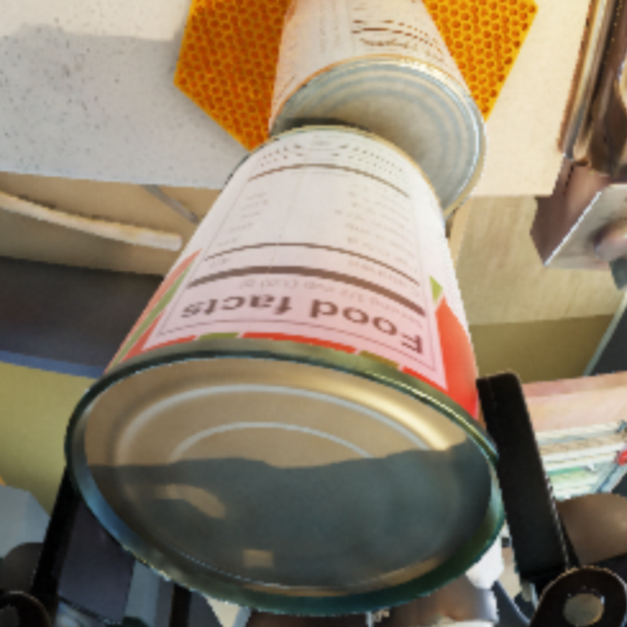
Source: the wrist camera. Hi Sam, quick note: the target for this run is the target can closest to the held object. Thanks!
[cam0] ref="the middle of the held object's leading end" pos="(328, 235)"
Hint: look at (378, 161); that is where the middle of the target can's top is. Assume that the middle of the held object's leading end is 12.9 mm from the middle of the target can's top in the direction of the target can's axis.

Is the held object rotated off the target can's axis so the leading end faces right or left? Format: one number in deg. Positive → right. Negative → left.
4
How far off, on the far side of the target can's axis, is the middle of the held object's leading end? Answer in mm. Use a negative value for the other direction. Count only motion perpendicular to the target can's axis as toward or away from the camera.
19
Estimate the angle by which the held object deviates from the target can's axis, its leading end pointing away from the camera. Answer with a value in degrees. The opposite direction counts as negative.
15
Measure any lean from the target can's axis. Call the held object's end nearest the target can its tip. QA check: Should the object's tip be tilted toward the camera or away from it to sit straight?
The tip should be tilted 15° toward the camera.
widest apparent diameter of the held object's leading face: 228 px
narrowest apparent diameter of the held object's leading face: 203 px
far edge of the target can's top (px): (383, 245)
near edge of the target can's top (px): (371, 57)
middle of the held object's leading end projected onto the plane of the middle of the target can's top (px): (327, 211)
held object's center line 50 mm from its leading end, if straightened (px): (333, 356)
